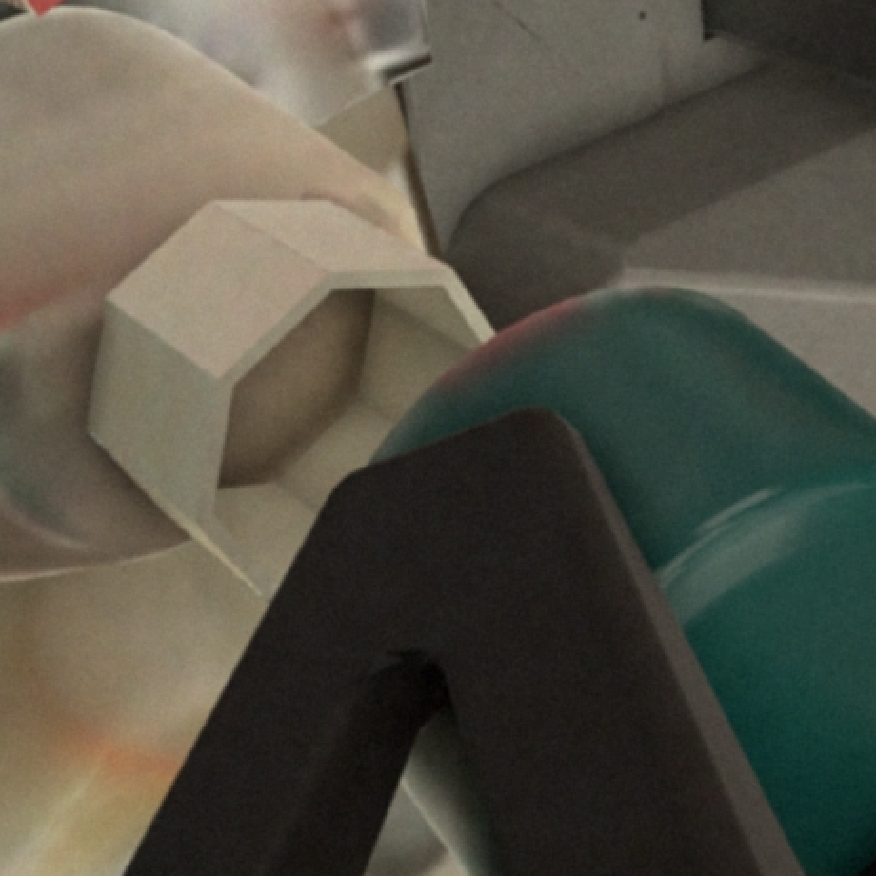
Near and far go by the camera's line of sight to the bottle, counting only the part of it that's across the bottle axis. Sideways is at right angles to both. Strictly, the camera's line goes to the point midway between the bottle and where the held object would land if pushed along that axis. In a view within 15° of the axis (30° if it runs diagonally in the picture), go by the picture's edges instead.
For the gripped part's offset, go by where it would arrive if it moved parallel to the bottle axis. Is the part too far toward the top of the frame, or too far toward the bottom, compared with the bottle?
Too far toward the top

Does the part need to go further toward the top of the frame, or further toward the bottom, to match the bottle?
Further toward the bottom

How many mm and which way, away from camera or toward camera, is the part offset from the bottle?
8.8 mm toward the camera.

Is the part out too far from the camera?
No

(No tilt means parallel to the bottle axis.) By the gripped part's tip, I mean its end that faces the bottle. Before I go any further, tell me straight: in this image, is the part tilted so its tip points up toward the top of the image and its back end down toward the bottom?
Yes
